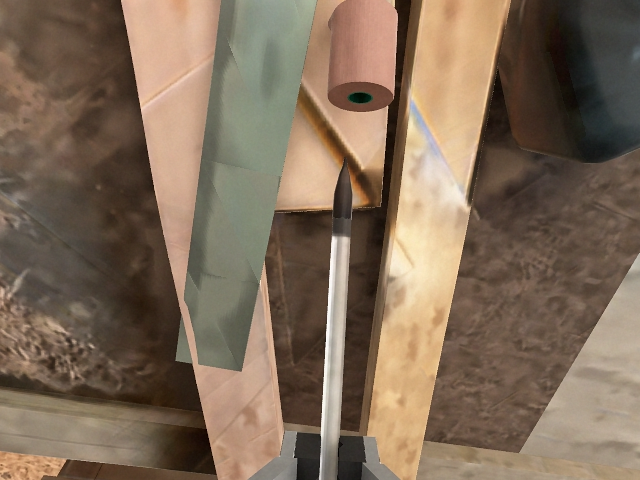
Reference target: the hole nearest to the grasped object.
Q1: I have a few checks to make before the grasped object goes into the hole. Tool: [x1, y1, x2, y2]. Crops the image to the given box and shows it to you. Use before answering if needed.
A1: [250, 50, 460, 260]
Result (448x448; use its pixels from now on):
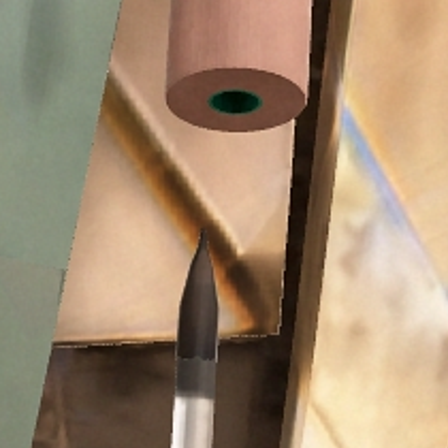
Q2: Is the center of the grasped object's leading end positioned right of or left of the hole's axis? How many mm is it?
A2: left, 5 mm
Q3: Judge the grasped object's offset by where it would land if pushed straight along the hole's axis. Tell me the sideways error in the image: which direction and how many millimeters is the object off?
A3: Left, 5 mm
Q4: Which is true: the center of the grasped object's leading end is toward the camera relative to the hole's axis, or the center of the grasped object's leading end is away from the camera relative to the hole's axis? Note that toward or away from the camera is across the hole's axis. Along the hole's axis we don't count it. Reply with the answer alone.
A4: away
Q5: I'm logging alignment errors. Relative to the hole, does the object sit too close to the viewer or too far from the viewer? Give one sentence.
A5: It sits too far from the viewer.
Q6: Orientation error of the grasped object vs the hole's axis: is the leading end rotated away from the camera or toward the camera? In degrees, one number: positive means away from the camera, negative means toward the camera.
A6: -3
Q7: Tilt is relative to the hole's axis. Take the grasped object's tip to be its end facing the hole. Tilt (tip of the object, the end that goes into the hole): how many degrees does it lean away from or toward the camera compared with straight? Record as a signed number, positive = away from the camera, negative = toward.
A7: -3°
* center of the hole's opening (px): (235, 102)
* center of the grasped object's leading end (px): (203, 228)
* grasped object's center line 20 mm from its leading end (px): (197, 334)
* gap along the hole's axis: 23 mm
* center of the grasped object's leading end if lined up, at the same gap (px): (228, 224)
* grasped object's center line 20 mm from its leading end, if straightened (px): (197, 333)
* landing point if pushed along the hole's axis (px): (210, 109)
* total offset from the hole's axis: 6 mm
